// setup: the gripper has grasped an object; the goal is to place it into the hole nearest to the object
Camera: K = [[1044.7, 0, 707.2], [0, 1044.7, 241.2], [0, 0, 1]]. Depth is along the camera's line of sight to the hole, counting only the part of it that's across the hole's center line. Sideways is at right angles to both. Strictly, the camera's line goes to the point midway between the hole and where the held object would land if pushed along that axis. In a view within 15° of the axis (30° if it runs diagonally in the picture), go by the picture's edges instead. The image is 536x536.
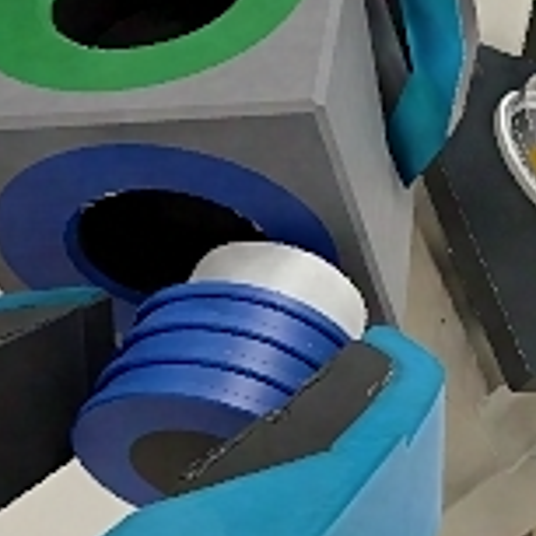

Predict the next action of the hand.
Swing the object's tail end 10.6 degrees right, pivoting on its leading end. Move the object 20 mm left and 2 mm closer to the camera. Then guide it straight in.
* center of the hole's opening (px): (174, 255)
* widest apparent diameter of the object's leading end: 177 px
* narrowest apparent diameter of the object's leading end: 103 px
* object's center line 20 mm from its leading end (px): (245, 380)
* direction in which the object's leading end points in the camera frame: [0.04, -0.70, 0.71]
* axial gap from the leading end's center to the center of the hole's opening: 4 mm
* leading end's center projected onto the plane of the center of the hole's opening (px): (285, 280)
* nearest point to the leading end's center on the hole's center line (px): (169, 272)
